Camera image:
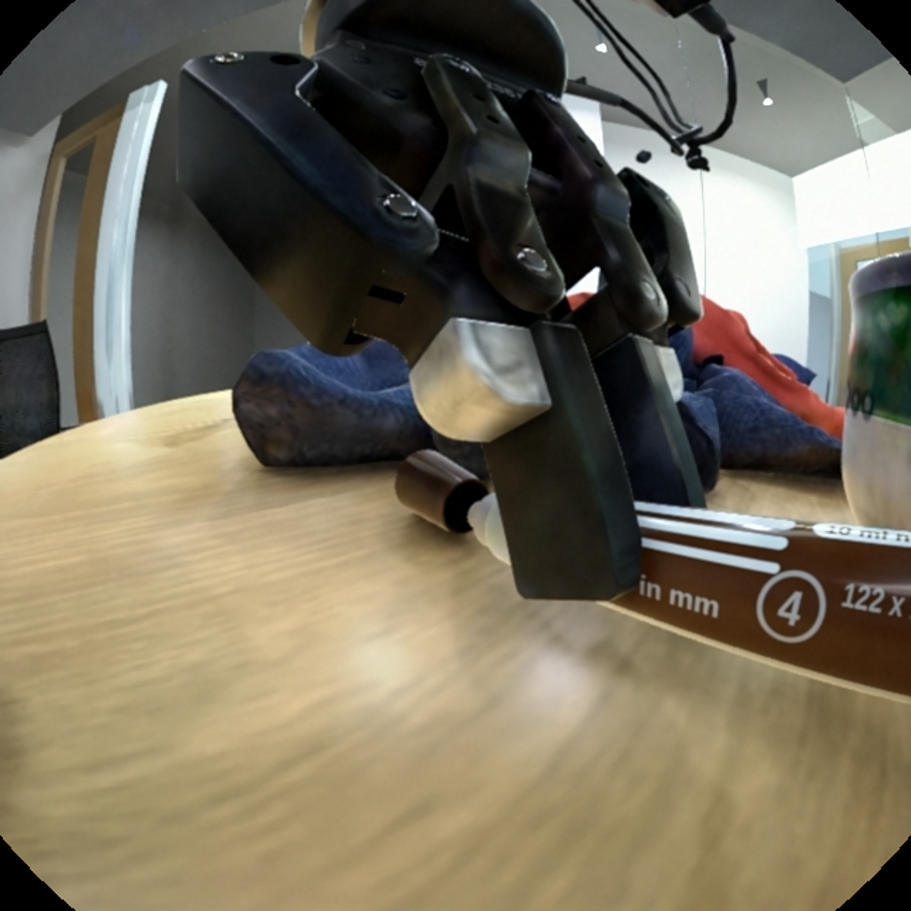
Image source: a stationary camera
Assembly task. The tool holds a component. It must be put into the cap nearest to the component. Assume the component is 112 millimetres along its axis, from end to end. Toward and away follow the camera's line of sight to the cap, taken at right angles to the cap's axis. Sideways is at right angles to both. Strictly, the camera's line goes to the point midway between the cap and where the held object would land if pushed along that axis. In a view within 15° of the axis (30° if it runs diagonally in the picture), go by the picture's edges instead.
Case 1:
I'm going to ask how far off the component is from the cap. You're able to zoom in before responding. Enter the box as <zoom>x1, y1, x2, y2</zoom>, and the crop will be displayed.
<zoom>400, 460, 550, 610</zoom>
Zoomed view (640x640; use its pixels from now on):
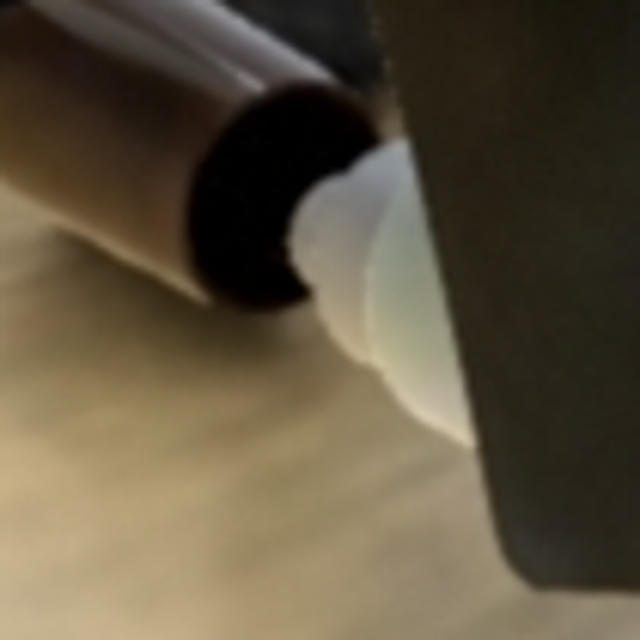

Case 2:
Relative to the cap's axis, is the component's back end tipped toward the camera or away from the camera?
Toward

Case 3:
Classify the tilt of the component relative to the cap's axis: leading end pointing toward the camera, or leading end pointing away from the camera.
Away

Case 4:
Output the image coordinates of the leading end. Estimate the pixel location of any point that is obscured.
[276, 225]

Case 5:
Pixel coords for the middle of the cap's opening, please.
[288, 200]

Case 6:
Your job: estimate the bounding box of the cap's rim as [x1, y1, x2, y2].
[188, 89, 380, 307]

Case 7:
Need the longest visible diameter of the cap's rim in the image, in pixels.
230

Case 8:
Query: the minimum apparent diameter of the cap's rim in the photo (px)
172

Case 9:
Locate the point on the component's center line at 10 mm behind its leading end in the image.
[371, 253]

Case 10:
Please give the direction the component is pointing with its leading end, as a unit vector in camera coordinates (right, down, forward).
[-0.49, -0.03, 0.87]

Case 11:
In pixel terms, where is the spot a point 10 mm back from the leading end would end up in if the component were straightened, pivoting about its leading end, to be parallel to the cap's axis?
[382, 288]

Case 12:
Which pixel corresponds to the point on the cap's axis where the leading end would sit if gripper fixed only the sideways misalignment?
[305, 210]

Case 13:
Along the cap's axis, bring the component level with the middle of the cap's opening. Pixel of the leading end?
[259, 214]
